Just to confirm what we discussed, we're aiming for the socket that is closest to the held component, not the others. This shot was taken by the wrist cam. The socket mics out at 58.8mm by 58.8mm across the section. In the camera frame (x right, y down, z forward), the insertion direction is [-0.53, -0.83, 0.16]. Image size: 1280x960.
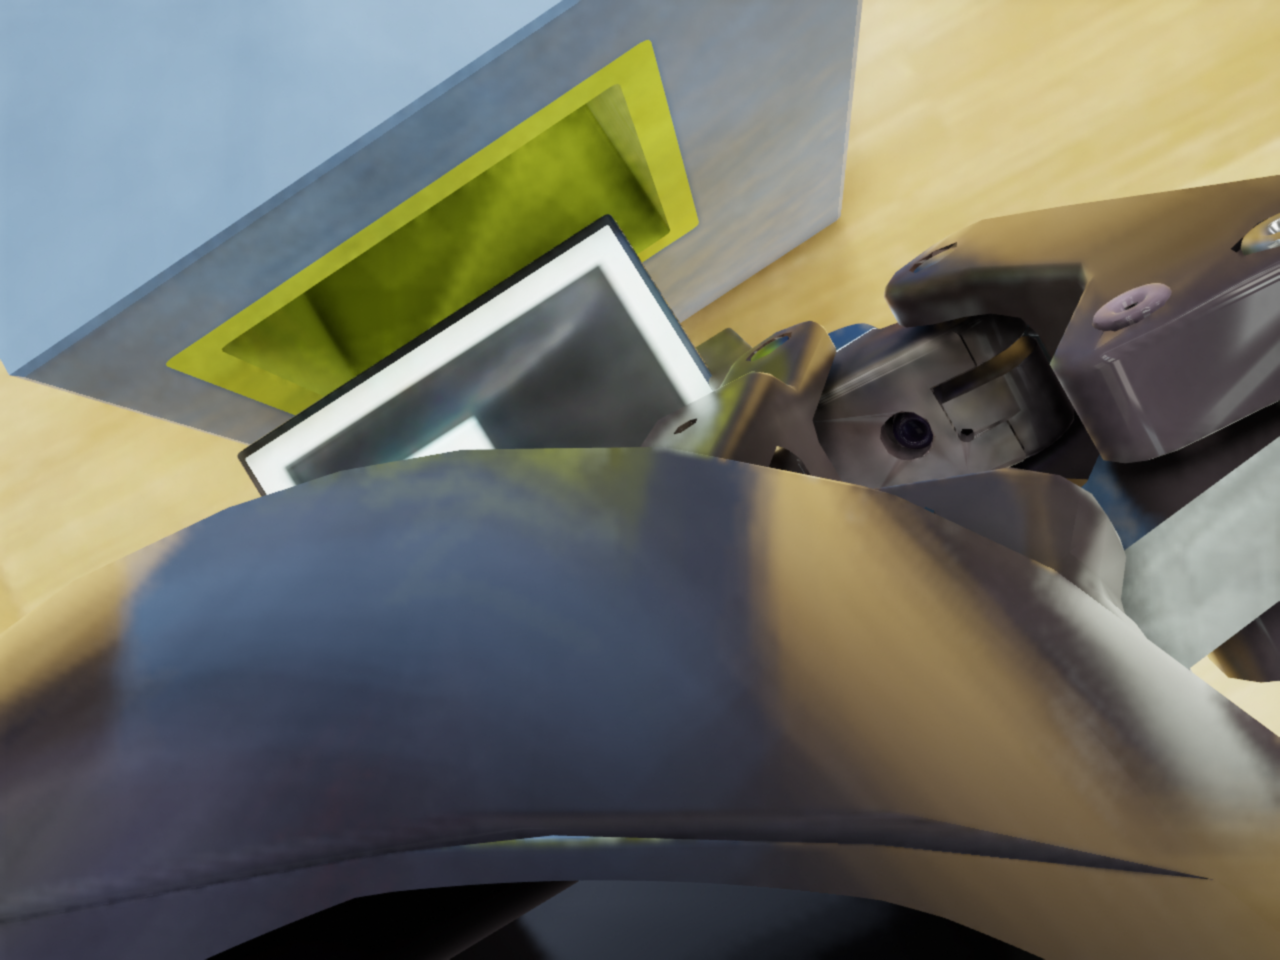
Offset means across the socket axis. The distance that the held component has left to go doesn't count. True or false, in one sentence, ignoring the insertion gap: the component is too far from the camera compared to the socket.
True, it is too far from the camera.
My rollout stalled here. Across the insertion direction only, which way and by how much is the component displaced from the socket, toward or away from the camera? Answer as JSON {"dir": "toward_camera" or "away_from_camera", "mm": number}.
{"dir": "away_from_camera", "mm": 3.9}
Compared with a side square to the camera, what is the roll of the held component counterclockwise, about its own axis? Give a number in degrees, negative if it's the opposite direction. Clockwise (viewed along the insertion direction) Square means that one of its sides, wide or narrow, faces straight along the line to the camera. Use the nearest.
8.1
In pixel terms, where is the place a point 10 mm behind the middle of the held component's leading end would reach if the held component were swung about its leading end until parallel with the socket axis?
[502, 408]
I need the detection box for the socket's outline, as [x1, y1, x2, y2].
[218, 81, 671, 422]
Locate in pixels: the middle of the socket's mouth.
[480, 281]
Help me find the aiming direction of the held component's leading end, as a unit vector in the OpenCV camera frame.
[-0.53, -0.85, 0.02]
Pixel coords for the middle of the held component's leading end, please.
[467, 352]
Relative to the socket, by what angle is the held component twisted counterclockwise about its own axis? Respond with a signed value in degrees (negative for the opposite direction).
1.1
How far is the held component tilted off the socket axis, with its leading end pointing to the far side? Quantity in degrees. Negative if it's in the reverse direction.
-7.9
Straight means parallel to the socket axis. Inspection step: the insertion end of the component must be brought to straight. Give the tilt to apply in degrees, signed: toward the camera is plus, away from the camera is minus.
-7.9°
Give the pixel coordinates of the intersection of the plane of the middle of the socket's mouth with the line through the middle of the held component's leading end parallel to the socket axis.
[444, 315]
